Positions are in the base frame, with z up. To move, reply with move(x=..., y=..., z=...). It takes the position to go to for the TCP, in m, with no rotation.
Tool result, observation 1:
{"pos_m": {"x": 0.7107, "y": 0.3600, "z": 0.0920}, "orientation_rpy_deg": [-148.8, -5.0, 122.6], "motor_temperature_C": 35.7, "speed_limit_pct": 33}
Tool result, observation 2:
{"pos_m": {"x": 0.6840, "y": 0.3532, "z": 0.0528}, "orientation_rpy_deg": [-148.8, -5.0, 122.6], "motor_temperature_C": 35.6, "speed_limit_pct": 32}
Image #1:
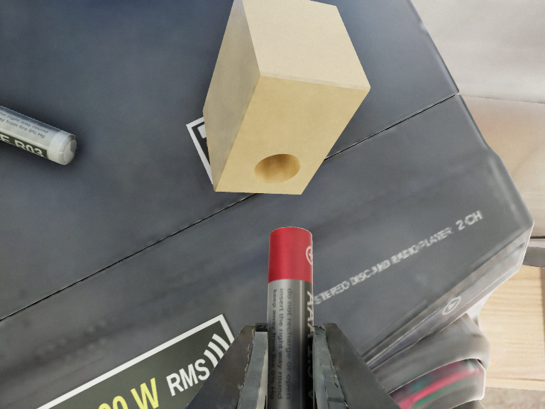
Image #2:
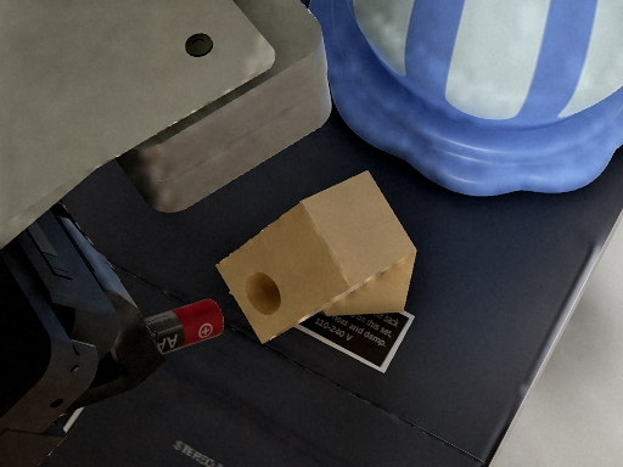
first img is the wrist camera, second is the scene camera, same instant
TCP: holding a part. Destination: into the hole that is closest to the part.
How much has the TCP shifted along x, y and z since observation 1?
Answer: {"x": -0.0267, "y": -0.0068, "z": -0.0392}
